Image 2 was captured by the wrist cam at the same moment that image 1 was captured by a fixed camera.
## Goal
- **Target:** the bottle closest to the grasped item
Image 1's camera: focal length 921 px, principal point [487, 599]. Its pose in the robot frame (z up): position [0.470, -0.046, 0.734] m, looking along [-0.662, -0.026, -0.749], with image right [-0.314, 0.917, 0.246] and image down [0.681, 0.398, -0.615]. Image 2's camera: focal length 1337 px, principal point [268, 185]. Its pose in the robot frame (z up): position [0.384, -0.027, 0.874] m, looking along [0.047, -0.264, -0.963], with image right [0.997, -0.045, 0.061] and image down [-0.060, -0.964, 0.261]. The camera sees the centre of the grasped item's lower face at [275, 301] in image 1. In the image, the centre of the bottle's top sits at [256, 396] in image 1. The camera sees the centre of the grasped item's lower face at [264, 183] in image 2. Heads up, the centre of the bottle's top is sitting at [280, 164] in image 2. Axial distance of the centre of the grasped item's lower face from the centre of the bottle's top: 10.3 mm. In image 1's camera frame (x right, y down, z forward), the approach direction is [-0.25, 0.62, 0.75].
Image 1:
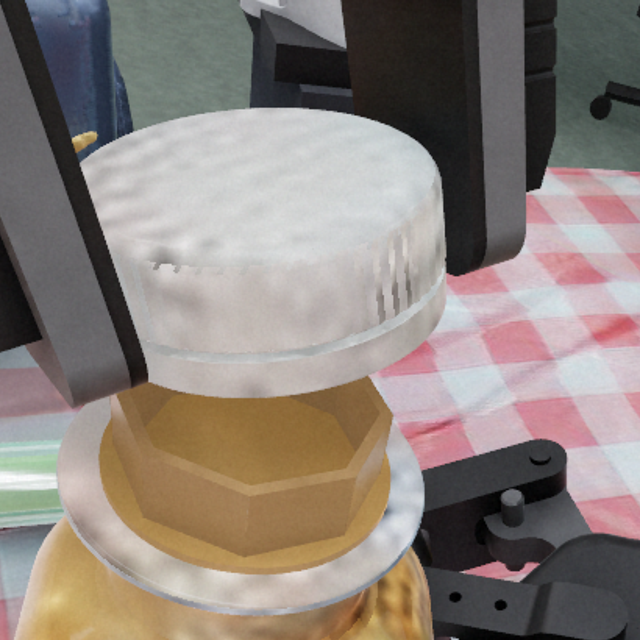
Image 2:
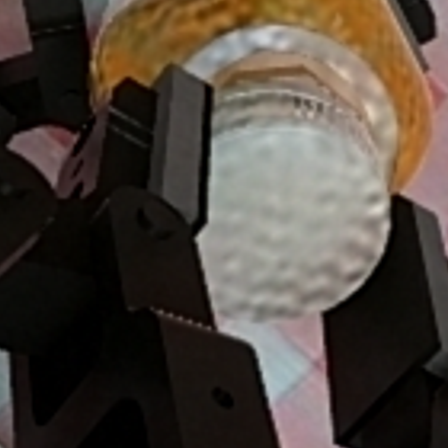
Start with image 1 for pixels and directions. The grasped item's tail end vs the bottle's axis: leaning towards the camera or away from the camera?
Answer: away
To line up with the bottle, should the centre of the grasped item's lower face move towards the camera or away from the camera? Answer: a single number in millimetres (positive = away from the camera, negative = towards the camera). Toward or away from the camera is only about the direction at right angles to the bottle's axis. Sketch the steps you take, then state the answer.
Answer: Image 1: leading end at [275, 301], bottle at [256, 396]
Image 2: leading end at [264, 183], bottle at [280, 164]
Let g be the gap along the axis, d the offset away from image 1's camera, and s the offset to the right in image 1
s ≈ 1.2 mm
In image 1 it looks 9.8 mm out along the axis: 0.77 g + 0.64 d = 9.8
In image 2 it looks -3.1 mm across the axis (right is positive): -0.98 d - 0.21 s = -3.1
Solving: g = 10.3 mm, d = 2.9 mm
So: -2.9
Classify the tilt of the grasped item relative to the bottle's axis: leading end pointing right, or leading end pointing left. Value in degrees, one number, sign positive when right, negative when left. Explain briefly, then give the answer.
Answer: Leading end at [275, 301]
10 mm back along its center line: [258, 205]
If it were straight, that would be at [282, 212]
The difference has a component of 25.2 px left
At about 10.84 px/mm, that's 25.2 / 10.84 = 2.3 mm
Its tail end leans asin(2.3 / 10) = 13° that way, so its leading end points right
So: 13
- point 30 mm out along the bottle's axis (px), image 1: [276, 123]
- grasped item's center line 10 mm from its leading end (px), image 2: [269, 217]
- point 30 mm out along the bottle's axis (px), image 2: [295, 217]
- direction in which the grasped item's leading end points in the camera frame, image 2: [-0.08, -0.50, 0.87]
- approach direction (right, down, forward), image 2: [-0.06, -0.26, 0.96]
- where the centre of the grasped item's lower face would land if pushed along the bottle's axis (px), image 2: [260, 166]
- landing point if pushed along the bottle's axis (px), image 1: [268, 380]
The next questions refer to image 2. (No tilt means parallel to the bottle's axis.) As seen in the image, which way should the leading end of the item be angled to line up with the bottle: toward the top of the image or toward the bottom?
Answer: bottom
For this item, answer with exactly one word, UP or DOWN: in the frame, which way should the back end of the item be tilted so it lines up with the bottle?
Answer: UP
